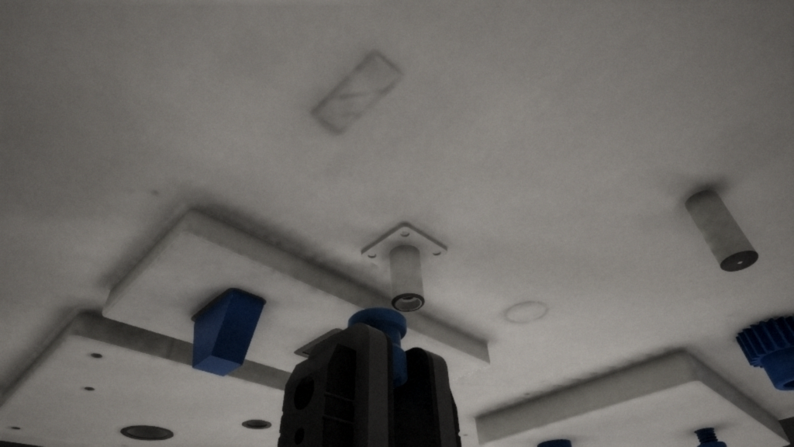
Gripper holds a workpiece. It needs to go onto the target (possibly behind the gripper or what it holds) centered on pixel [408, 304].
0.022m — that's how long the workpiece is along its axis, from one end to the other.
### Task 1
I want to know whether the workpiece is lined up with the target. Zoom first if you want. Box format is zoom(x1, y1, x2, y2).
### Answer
zoom(280, 230, 460, 410)
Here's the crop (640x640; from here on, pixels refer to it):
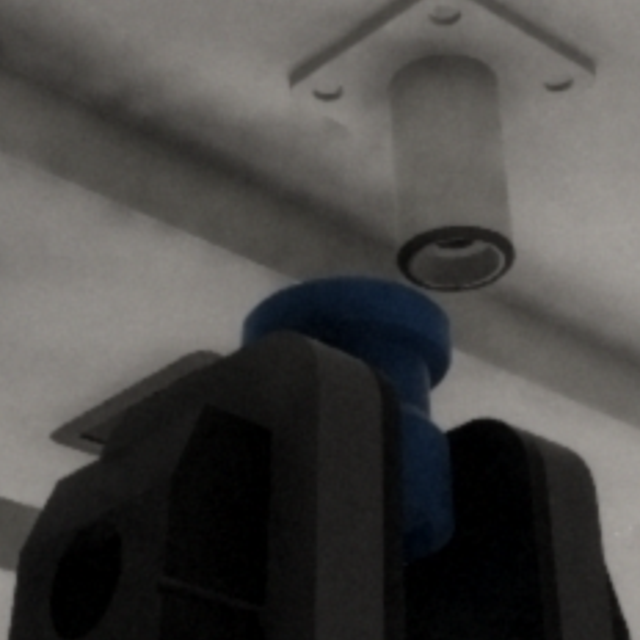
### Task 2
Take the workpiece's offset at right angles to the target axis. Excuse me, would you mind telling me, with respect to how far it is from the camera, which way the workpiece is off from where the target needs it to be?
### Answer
Too far from the camera
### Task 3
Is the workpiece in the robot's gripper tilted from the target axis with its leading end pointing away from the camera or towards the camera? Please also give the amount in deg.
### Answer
0.0°
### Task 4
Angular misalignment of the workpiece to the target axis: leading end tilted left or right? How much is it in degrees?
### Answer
right, 0.5°
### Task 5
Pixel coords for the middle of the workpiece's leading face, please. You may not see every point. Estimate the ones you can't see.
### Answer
(346, 324)
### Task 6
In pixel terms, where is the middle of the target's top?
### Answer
(456, 264)
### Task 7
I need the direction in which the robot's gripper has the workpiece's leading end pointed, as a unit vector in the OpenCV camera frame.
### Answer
[-0.04, -0.77, 0.64]
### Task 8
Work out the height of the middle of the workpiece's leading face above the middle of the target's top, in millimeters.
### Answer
4 mm
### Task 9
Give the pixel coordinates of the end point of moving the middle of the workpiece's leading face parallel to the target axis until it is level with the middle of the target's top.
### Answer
(344, 277)
